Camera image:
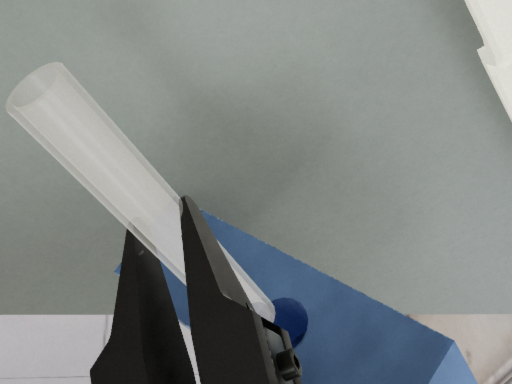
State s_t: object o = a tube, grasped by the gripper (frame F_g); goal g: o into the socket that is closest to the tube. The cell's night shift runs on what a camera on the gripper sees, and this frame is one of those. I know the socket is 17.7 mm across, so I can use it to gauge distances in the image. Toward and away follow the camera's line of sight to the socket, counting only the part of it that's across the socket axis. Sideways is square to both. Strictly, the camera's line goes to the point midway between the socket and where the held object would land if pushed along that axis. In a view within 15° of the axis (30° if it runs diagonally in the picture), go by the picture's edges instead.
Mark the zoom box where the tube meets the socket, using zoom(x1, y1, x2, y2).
zoom(210, 224, 370, 384)
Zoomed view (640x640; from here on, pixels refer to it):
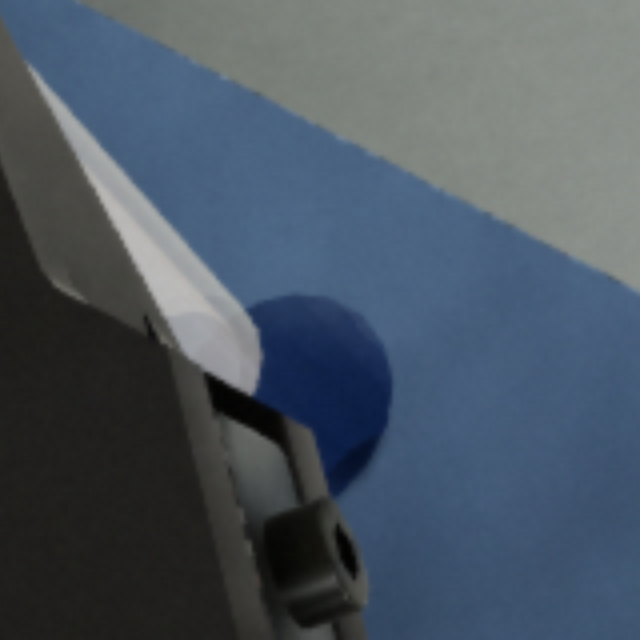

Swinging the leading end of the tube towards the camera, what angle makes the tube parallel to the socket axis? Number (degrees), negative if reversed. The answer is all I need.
-3

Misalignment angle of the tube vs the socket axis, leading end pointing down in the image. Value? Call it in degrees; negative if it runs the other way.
2

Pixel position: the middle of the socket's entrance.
(278, 406)

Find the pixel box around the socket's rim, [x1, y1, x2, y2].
[169, 293, 390, 525]

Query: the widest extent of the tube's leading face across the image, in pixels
190

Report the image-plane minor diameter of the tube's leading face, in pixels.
145

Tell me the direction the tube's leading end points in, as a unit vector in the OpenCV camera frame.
[0.44, 0.61, 0.66]

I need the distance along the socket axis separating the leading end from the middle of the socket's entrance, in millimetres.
12

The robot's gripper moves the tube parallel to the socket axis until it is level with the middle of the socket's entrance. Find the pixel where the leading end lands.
(247, 443)
